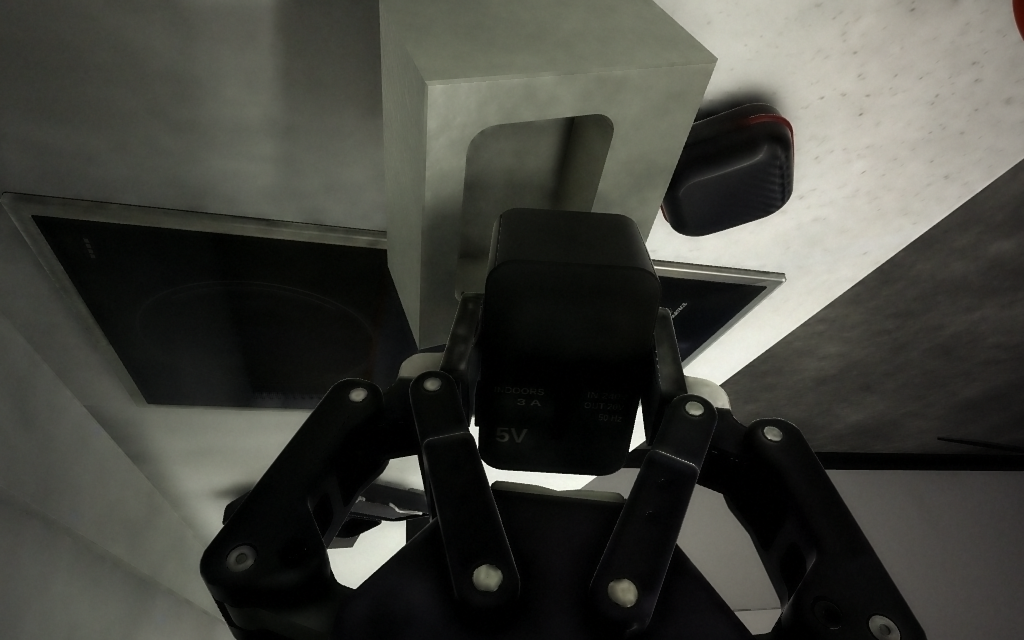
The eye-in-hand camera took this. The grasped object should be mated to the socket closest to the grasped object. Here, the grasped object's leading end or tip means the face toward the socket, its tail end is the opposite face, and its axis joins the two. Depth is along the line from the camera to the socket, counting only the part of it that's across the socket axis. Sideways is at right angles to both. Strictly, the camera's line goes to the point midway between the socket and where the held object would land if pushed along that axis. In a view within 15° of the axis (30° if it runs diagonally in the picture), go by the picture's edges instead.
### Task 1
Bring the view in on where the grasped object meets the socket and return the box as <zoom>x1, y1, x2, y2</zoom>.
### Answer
<zoom>340, 20, 760, 440</zoom>
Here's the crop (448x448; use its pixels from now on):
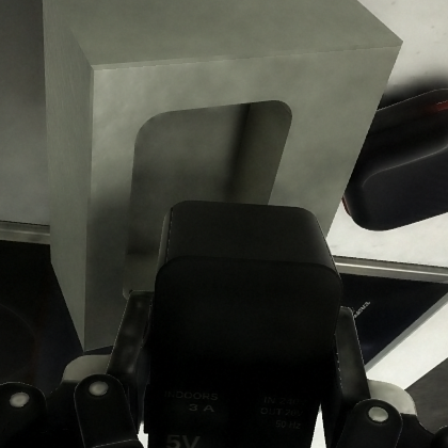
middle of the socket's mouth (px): [200, 212]
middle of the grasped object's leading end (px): [232, 311]
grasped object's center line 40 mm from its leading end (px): [237, 384]
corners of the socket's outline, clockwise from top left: [137, 114], [298, 97], [245, 281], [120, 307]
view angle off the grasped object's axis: 30°
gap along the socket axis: 23.8 mm
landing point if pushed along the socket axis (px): [204, 261]
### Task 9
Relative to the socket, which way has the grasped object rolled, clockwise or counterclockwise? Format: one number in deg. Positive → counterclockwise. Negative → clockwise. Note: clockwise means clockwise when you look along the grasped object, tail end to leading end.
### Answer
1
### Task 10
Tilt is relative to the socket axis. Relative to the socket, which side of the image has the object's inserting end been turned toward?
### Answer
Right
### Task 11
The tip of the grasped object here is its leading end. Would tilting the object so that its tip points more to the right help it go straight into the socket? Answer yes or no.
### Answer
no
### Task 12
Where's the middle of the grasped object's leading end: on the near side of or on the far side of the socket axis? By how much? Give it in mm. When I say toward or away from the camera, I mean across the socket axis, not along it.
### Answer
far side, 22.5 mm
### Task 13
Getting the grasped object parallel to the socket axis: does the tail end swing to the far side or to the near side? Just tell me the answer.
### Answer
far side
